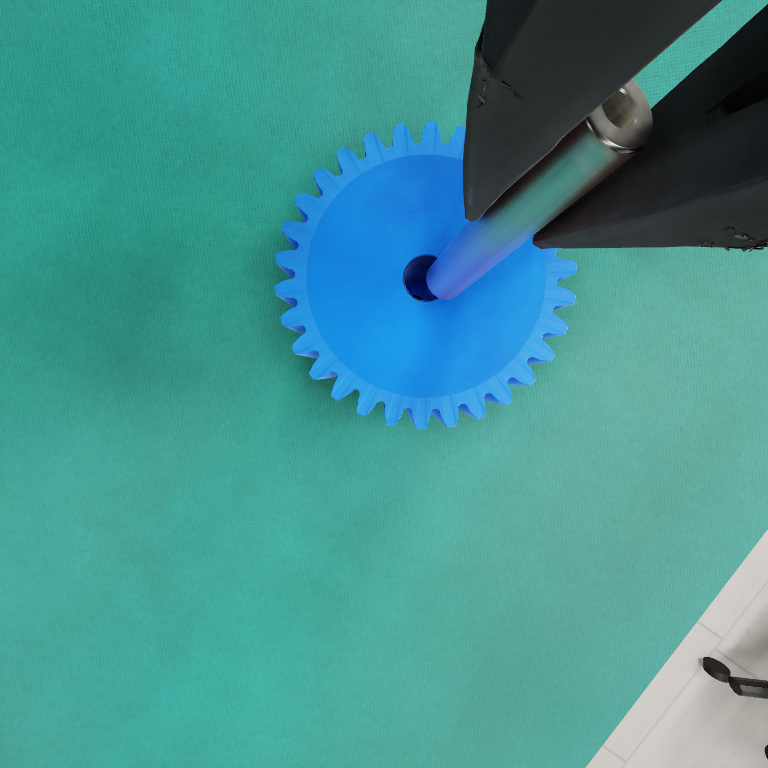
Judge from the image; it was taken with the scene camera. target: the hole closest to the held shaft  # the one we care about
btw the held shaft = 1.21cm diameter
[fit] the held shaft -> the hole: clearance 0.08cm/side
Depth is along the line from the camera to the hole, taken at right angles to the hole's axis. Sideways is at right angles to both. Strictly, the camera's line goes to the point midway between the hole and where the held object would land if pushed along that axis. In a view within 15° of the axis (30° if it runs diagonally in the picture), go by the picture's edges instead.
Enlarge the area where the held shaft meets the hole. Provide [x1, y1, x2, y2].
[380, 180, 570, 370]
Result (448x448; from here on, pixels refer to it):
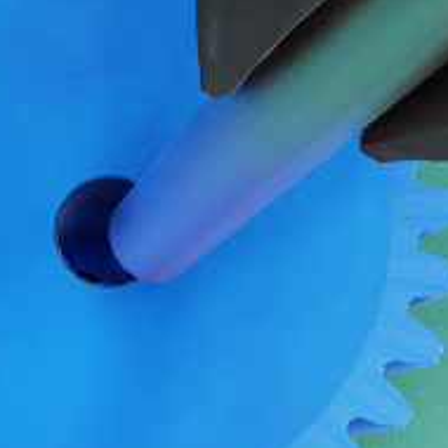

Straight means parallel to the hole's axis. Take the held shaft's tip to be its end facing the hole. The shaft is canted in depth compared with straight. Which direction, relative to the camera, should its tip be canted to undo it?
Away from the camera

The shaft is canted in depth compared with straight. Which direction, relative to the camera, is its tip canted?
Toward the camera

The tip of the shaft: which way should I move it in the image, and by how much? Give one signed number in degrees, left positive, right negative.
-8.0°

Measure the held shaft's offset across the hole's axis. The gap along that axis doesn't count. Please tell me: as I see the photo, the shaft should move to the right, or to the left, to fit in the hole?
To the left

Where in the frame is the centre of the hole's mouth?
[108, 231]

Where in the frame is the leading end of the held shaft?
[151, 238]

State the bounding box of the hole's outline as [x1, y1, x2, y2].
[57, 179, 160, 283]

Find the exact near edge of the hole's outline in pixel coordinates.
[83, 277]

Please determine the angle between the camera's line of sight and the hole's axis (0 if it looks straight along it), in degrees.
19.3°

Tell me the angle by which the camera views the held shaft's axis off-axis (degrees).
34.7°

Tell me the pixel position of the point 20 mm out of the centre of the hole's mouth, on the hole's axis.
[136, 171]

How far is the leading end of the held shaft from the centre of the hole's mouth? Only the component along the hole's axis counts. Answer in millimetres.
3 mm

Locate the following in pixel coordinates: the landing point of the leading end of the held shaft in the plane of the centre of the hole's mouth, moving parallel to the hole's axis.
[146, 245]

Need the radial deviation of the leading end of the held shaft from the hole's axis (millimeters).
5 mm
